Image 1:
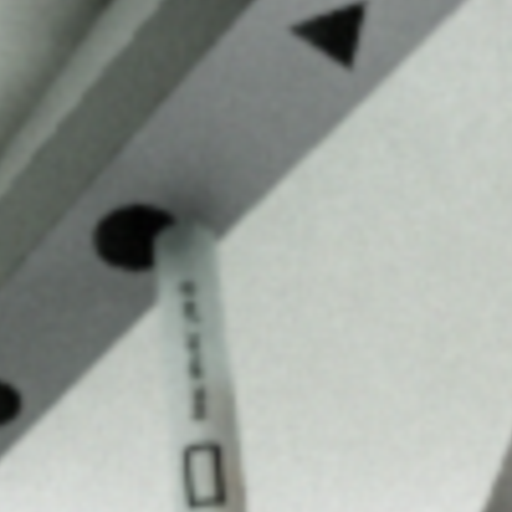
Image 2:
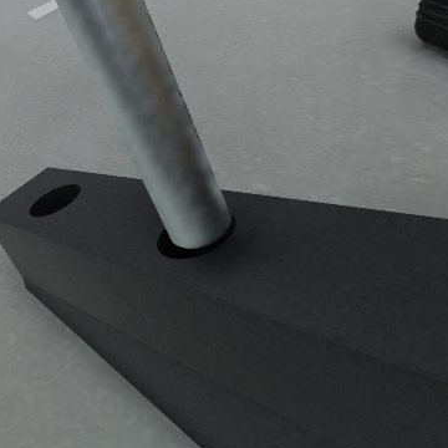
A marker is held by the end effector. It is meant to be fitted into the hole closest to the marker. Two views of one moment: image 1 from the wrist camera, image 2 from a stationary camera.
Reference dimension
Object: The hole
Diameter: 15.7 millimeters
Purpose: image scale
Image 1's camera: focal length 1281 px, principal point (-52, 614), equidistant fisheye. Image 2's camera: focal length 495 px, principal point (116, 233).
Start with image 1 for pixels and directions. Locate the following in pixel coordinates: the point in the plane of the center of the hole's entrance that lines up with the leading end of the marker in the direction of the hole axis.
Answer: (181, 222)

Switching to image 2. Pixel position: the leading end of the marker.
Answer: (202, 231)

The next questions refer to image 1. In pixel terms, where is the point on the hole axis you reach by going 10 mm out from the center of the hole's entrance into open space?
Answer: (140, 277)

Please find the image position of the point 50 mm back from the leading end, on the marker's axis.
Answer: (208, 476)

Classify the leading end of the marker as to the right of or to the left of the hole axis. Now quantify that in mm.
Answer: right, 8.1 mm

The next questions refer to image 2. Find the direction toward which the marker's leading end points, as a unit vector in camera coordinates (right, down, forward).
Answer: [0.43, 0.78, 0.46]

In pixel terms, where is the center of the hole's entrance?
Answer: (195, 232)

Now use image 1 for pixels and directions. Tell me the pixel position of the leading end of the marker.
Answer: (184, 241)

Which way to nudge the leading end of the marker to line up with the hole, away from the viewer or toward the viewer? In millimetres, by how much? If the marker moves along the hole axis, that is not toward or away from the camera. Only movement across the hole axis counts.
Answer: away, 2.9 mm

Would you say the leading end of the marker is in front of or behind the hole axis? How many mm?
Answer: in front, 2.9 mm

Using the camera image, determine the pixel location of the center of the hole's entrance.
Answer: (137, 238)

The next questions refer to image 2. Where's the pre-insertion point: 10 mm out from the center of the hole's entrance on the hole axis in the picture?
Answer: (177, 189)

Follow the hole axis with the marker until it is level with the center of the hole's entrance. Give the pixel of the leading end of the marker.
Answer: (211, 253)

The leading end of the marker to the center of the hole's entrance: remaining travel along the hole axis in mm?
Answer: 4.9 mm

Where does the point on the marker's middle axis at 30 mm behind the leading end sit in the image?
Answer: (129, 68)

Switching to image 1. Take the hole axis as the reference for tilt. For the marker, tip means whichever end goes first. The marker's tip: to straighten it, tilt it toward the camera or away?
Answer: Away, by 2°.

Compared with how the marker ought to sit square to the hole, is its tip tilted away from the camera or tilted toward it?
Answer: Toward it

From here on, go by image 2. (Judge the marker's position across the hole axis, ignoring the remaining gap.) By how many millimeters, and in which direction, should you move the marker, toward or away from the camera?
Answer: 8.5 mm away from the camera

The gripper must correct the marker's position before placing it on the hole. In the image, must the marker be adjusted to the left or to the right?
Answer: To the left
